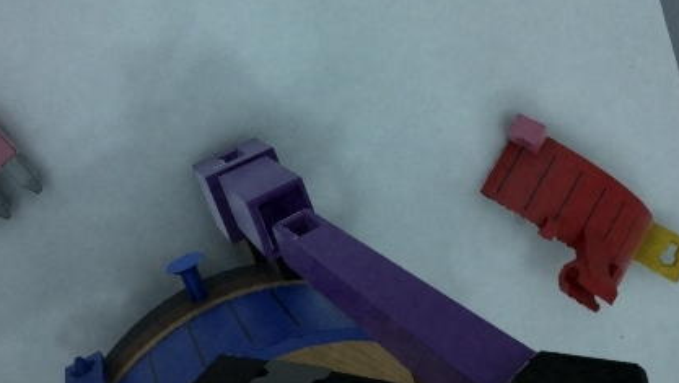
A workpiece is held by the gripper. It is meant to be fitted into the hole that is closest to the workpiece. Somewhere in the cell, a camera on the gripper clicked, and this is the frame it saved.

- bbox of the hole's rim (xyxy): [254, 184, 315, 253]
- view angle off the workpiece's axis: 29 degrees
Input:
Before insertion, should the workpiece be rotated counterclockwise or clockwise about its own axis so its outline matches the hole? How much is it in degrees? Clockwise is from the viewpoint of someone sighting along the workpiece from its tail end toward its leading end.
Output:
0 degrees
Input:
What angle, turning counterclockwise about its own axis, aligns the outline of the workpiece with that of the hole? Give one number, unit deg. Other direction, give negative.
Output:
0
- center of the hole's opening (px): (285, 218)
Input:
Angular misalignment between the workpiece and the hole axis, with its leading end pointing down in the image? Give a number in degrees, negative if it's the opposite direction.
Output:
-2
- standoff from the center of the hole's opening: 10.9 mm
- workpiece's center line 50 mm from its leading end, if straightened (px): (337, 271)
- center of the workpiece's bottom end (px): (290, 230)
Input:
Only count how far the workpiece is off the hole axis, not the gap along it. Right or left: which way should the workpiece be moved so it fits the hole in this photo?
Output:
right
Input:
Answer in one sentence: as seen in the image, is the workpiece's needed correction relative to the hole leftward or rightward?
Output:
Its needed correction is rightward.
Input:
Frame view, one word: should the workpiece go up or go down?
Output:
up
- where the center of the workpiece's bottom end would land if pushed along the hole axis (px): (282, 223)
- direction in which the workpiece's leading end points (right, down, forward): [-0.44, -0.13, 0.89]
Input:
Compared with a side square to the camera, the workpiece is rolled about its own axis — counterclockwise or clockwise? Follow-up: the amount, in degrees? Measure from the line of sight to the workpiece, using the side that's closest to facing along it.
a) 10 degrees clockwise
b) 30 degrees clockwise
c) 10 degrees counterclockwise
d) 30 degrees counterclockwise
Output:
b
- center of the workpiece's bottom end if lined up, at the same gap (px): (293, 225)
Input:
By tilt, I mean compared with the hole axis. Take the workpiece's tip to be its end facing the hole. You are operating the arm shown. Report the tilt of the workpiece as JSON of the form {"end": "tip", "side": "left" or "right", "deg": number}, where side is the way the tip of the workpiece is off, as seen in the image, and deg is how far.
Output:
{"end": "tip", "side": "left", "deg": 5}
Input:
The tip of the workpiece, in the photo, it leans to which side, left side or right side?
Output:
left
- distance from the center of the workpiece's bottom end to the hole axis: 2.4 mm
